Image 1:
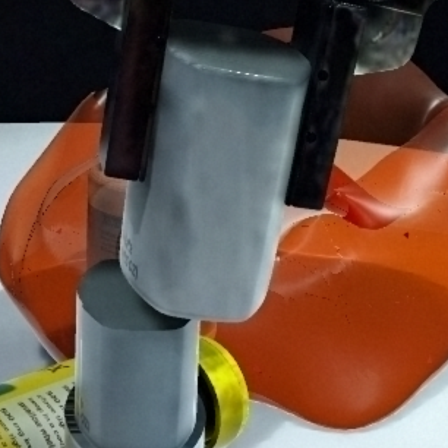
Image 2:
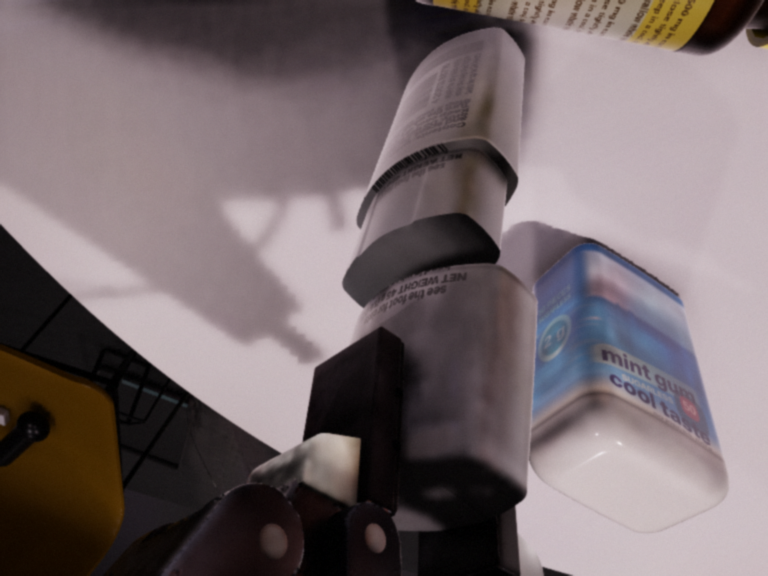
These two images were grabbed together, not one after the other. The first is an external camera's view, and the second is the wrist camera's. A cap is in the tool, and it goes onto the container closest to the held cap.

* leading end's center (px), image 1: (193, 268)
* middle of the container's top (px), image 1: (139, 290)
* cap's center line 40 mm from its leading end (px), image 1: (226, 75)
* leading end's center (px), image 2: (441, 315)
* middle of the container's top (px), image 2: (417, 271)
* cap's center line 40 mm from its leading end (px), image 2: (416, 472)
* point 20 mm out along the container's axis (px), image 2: (403, 332)
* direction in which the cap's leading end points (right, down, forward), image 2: [0.18, -0.76, 0.63]
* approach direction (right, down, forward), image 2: [0.19, -0.68, 0.71]
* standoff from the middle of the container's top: 5.4 mm
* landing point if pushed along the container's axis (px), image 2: (443, 300)
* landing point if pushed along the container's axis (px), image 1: (192, 292)
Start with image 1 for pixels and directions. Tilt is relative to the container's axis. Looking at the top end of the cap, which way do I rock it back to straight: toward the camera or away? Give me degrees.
Away from the camera, 3.8°
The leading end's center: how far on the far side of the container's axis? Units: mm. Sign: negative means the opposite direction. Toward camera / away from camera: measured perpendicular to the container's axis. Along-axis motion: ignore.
0.3
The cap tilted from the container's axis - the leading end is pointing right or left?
left
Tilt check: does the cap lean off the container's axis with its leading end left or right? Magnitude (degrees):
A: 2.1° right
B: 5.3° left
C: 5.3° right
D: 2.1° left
B
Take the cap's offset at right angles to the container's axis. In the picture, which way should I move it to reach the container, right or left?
left
